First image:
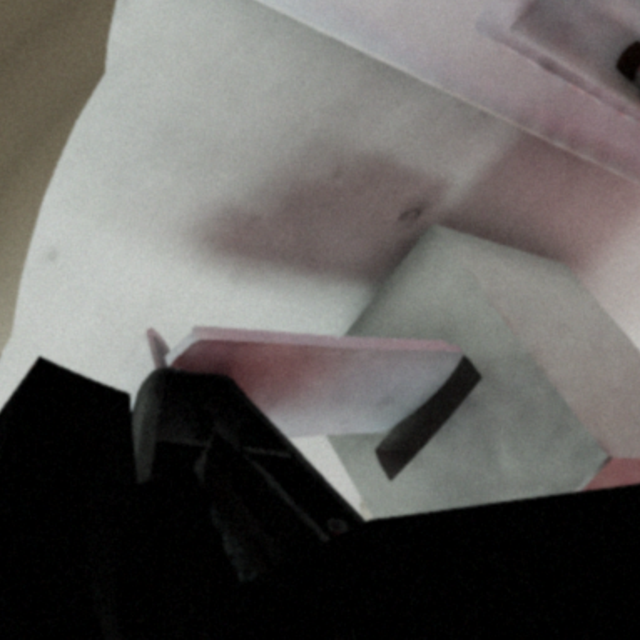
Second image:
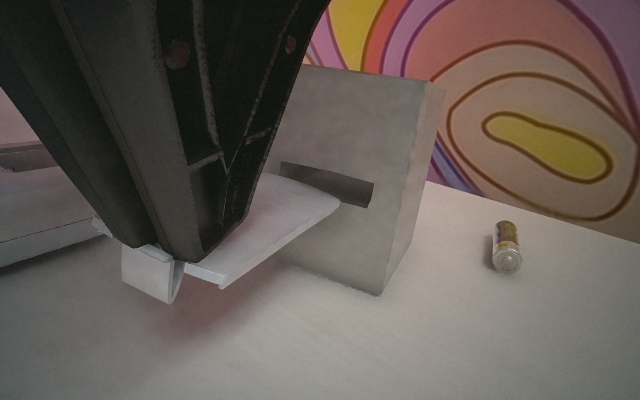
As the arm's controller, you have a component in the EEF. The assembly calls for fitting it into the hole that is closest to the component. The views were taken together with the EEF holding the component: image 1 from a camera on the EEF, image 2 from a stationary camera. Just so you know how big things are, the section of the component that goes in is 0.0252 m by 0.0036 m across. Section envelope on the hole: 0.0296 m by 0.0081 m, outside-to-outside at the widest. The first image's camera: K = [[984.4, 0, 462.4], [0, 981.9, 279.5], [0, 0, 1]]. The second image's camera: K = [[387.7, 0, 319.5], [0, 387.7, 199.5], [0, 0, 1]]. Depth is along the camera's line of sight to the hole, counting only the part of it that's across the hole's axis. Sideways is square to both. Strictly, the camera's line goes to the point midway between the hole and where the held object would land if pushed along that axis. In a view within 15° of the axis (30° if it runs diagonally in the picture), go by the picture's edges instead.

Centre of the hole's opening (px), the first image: (426, 417)
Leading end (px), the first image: (431, 389)
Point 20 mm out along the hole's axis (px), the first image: (352, 411)
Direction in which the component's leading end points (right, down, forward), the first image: [0.63, 0.09, 0.77]
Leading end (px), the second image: (304, 187)
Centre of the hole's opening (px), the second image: (323, 183)
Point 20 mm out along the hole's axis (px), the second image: (292, 197)
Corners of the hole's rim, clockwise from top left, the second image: (281, 159), (374, 181), (369, 209), (277, 185)
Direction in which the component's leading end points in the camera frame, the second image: [0.33, -0.18, 0.93]
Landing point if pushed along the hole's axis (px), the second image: (306, 186)
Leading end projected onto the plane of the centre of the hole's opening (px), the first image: (436, 389)
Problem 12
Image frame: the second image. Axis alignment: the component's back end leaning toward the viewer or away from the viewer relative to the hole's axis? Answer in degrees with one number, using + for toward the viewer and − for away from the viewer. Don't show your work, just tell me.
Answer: 4
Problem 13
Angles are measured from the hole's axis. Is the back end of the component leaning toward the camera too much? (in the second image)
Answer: Yes
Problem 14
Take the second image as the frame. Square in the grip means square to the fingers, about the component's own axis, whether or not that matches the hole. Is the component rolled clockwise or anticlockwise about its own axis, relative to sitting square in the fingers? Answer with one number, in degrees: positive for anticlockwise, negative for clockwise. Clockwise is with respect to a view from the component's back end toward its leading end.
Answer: -5
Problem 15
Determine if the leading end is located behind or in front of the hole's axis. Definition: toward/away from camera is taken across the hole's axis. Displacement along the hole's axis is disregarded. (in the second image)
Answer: Behind
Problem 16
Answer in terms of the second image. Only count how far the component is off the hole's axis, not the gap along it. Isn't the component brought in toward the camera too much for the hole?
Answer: No
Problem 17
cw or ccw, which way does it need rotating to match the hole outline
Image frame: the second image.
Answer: ccw
